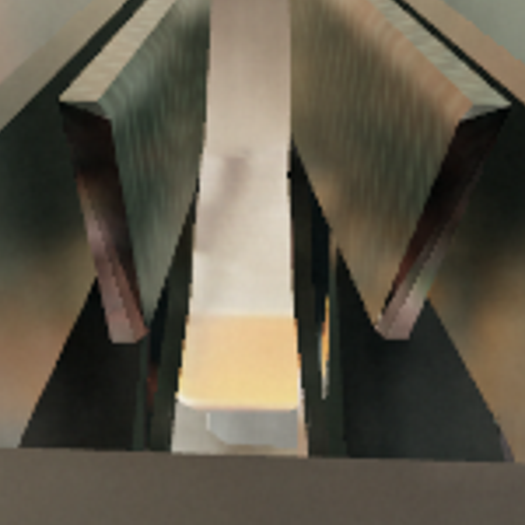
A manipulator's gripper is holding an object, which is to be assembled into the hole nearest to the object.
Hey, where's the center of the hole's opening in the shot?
[288, 419]

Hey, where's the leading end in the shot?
[244, 386]

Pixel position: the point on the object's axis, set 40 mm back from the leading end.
[261, 64]

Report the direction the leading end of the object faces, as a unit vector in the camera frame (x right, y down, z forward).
[-0.04, 0.55, 0.83]

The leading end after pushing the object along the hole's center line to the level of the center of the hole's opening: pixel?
[242, 423]

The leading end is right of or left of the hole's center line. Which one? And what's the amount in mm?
left, 3.0 mm

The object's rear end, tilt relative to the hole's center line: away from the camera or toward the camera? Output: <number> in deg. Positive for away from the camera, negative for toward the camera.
-7

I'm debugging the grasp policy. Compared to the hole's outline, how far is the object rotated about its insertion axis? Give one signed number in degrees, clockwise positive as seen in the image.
-4°

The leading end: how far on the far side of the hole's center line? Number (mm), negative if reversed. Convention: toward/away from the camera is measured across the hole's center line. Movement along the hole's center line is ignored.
-0.5

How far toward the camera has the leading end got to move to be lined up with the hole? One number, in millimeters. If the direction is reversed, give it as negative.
-0.5

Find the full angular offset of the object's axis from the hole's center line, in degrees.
7°
